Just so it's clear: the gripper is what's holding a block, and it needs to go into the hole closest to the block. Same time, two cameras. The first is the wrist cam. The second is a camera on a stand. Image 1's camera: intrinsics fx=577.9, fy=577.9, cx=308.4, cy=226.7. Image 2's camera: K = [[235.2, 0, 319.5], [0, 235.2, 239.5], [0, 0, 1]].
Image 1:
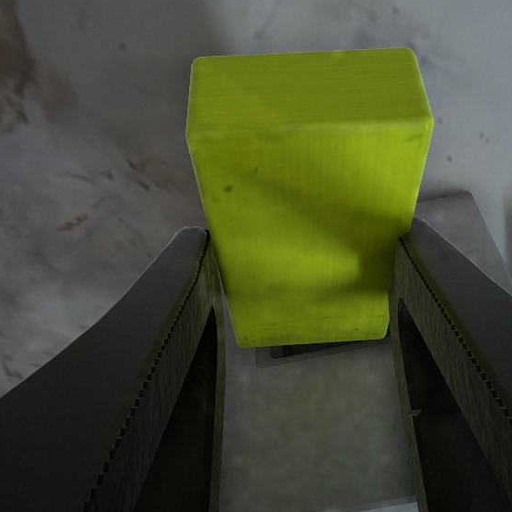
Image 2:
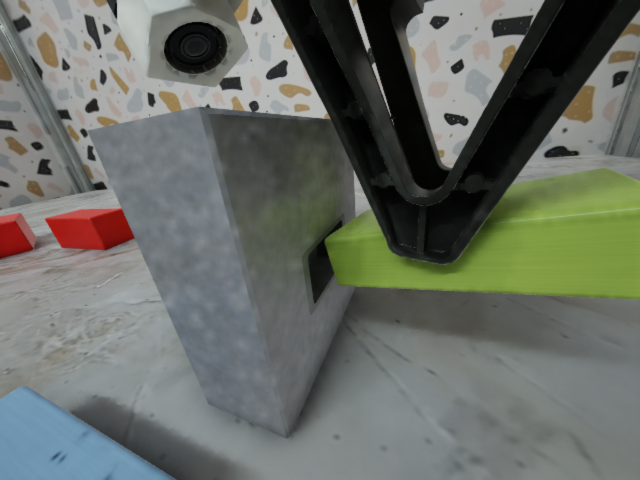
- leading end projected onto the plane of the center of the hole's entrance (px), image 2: [334, 242]
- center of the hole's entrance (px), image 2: [329, 256]
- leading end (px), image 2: [352, 243]
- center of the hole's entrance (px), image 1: [337, 316]
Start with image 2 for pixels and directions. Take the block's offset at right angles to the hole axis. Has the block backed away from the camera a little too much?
Yes
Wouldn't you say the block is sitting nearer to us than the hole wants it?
No
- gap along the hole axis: 0.0065 m
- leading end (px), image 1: [309, 311]
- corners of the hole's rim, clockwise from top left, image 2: [341, 218], [344, 257], [314, 305], [307, 256]
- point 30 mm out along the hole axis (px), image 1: [305, 209]
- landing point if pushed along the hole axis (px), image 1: [316, 331]
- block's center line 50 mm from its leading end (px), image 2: [572, 225]
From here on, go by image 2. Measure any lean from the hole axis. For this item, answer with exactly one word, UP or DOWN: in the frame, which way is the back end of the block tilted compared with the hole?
UP
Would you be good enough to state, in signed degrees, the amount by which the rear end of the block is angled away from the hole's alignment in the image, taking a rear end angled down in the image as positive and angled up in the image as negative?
-7°
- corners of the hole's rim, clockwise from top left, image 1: [269, 302], [400, 275], [415, 331], [270, 360]
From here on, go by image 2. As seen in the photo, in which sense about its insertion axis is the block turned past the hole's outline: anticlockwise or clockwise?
clockwise
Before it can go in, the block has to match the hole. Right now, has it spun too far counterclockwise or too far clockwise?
clockwise
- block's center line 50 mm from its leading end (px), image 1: [307, 134]
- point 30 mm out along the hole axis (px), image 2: [430, 266]
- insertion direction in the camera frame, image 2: [-0.92, -0.06, 0.38]
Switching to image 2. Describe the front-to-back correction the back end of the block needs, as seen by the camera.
Leaning away from the camera
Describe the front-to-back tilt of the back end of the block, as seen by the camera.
Leaning toward the camera
